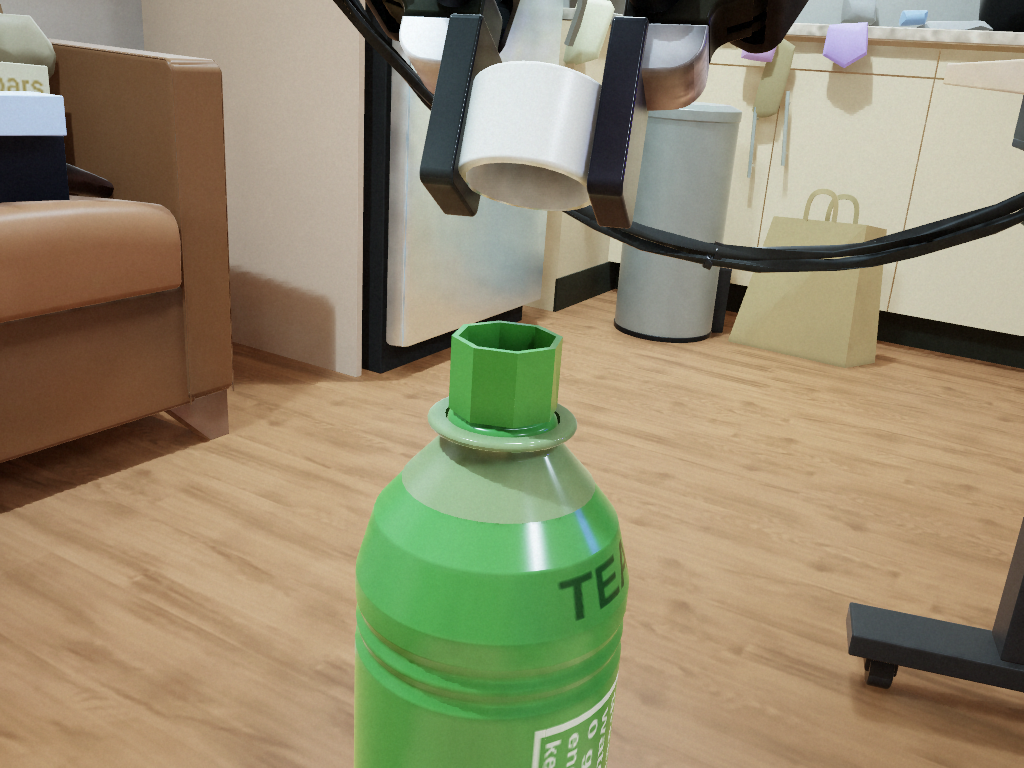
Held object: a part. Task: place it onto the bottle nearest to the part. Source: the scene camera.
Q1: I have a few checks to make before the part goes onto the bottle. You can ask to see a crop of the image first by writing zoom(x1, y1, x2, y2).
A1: zoom(330, 0, 770, 440)
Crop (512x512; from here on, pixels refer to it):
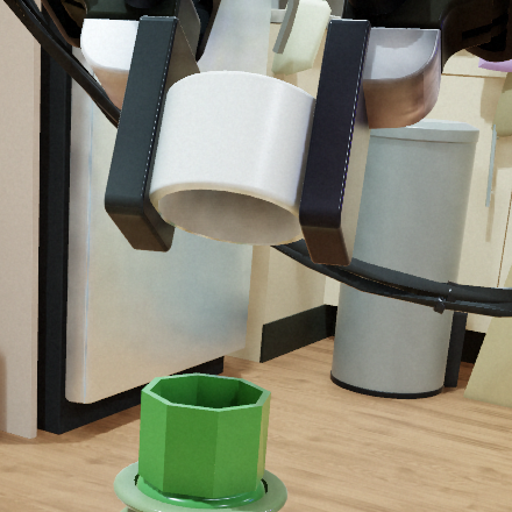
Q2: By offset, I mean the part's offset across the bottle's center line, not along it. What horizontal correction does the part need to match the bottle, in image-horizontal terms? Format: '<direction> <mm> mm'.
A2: left 2 mm
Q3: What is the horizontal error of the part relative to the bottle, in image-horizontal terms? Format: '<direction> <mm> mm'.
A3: right 2 mm
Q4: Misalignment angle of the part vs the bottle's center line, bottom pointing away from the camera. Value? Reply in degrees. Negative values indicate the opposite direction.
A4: -27
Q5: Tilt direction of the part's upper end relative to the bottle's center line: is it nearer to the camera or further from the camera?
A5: Further
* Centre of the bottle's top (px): (207,391)
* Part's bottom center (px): (229,218)
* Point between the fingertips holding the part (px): (229,238)
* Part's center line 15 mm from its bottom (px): (243,138)
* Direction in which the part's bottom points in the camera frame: [-0.16, 0.98, -0.12]
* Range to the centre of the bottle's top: 20.4 cm
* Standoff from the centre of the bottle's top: 32 mm
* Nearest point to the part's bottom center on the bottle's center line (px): (218,217)
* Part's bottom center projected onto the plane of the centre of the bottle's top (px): (218,392)
